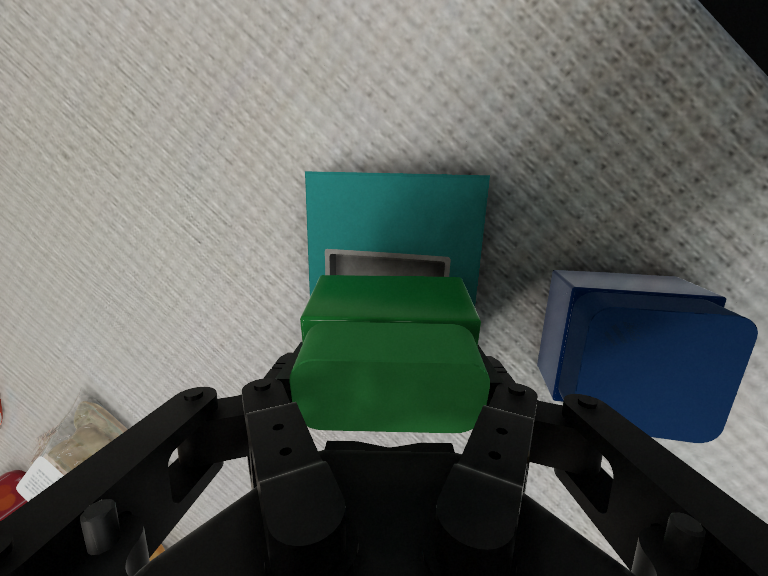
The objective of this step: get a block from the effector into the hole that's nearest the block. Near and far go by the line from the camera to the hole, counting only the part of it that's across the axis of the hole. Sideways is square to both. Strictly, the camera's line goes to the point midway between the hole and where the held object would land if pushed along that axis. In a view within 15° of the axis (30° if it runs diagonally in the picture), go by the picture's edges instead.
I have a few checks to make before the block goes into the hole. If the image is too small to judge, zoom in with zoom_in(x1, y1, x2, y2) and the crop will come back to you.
zoom_in(270, 170, 570, 470)
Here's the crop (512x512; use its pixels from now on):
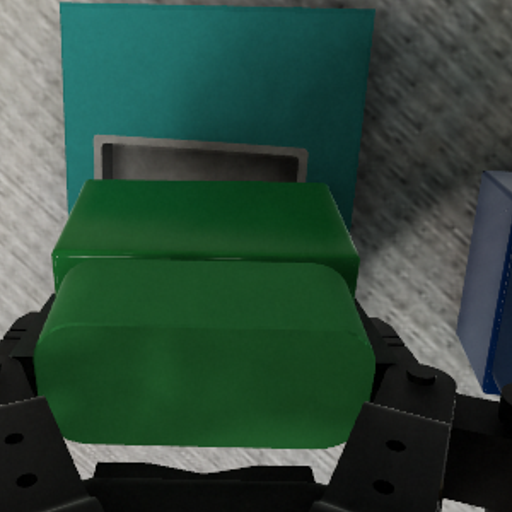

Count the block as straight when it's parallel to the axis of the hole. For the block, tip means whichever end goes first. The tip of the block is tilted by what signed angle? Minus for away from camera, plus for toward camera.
+3.3°

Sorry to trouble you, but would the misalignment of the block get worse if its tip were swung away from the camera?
No

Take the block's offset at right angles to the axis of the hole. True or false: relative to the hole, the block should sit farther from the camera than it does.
True

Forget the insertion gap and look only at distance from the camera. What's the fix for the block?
Move it away from the camera.

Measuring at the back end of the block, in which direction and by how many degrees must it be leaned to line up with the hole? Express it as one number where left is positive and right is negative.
+13.0°

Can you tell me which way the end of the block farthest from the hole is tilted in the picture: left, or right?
Right

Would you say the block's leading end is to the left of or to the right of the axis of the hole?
Right

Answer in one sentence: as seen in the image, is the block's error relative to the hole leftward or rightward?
Its error is rightward.

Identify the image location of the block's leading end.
[204, 284]

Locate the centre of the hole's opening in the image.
[194, 243]

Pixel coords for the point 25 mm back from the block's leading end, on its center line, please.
[203, 341]

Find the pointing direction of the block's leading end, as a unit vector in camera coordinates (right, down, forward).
[0.02, -0.42, 0.91]

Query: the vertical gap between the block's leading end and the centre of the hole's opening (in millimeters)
31.5

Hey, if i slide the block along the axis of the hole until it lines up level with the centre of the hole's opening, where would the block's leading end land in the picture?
[221, 244]

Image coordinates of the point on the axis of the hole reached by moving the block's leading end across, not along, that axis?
[171, 282]
